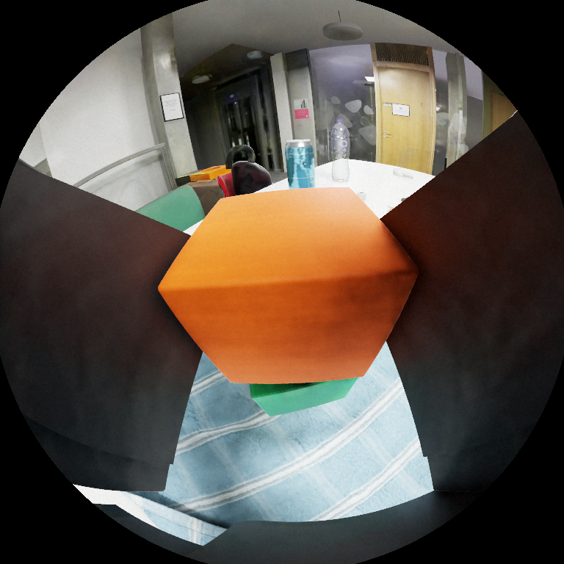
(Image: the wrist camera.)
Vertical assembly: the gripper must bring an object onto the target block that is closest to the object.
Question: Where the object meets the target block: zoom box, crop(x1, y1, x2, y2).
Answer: crop(140, 170, 460, 490)
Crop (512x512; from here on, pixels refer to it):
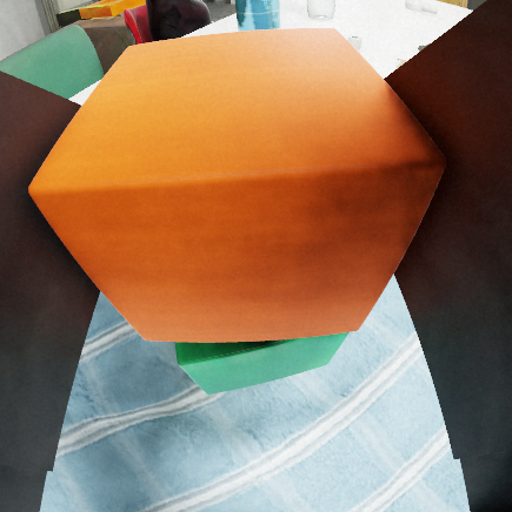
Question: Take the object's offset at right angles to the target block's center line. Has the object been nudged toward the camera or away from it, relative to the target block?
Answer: Toward it
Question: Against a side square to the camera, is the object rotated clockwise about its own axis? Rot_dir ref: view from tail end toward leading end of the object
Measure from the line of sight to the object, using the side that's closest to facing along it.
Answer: Yes
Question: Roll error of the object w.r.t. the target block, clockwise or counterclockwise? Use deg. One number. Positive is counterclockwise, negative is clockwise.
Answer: -12
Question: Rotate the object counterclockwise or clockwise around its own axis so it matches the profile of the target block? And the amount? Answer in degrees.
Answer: Counterclockwise, 12°
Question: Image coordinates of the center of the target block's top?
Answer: (249, 268)
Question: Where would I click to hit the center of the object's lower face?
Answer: (248, 252)
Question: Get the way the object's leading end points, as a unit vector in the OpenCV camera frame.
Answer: [0.10, 0.73, 0.67]
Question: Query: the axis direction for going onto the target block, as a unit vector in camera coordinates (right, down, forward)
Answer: [0.10, 0.74, 0.67]
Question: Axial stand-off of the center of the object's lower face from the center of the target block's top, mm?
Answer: 11 mm
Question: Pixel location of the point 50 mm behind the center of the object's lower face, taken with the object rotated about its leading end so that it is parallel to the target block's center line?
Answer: (229, 72)
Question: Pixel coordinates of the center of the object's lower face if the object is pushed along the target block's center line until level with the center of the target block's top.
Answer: (250, 274)
